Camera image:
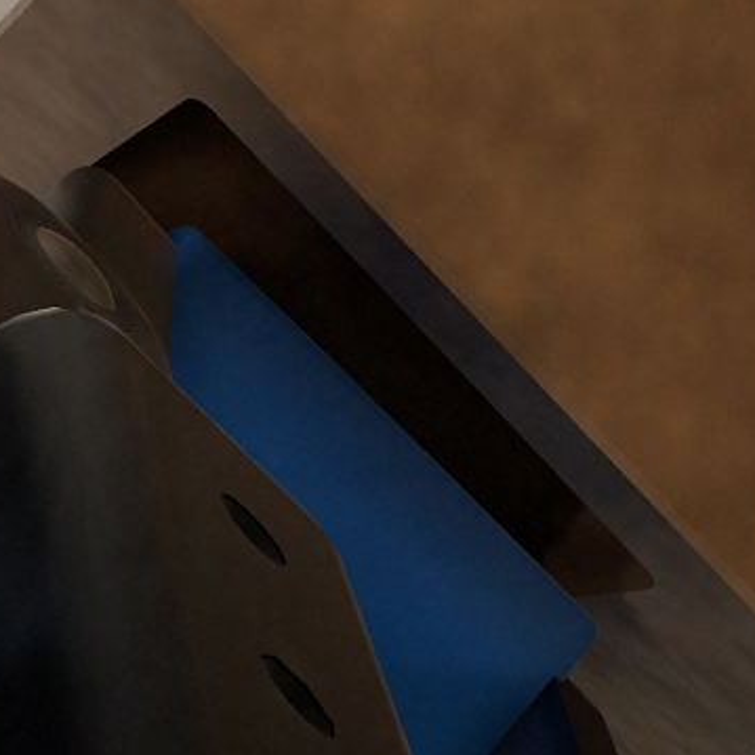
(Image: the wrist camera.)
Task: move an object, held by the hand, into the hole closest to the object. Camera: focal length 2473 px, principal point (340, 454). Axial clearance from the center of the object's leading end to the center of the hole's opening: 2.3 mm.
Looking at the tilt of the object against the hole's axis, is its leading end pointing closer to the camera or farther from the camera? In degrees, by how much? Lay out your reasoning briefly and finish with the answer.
Leading end at (349, 451)
10 mm back along its center line: (241, 572)
If it were straight, that would be at (239, 575)
The difference has a component of 3.1 px closer to the camera
At about 5.15 px/mm, that's 3.1 / 5.15 = 0.6 mm
Its back end leans asin(0.6 / 10) = 3° that way, so its leading end points farther from the camera
Answer: farther, 3°

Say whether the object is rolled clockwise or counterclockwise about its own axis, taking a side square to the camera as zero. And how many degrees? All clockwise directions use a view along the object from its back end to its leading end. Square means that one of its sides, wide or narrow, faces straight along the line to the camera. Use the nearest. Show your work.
Across its leading end, its midline runs from (145, 249) to (547, 647)
Square to the camera, that would run from (136, 262) to (562, 640)
So it's rolled about 8° clockwise
Answer: clockwise, 8°

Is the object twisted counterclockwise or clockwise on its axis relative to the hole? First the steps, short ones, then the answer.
Across its leading end, its midline runs from (145, 249) to (547, 647)
Matched to the hole, that would run from (152, 243) to (537, 650)
So it's rolled about 4° counterclockwise
Answer: counterclockwise

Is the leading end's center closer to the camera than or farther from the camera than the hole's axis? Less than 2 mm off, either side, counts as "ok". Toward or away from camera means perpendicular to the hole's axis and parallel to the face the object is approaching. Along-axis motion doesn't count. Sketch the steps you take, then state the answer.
Leading end at (349, 451), hole at (358, 373)
Gap along the axis ≈ 2.3 mm
Pushed straight in, it lands at (374, 423)
Its miss has a component of 26.7 px farther from the camera
Scale that way ≈ 6.47 px/mm
Offset = 26.7 / 6.47 = 4.1 mm
Answer: farther
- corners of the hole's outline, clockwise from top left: (74, 176), (190, 87), (665, 586), (495, 609)
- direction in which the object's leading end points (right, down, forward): [0.61, -0.68, 0.41]
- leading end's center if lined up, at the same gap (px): (332, 402)
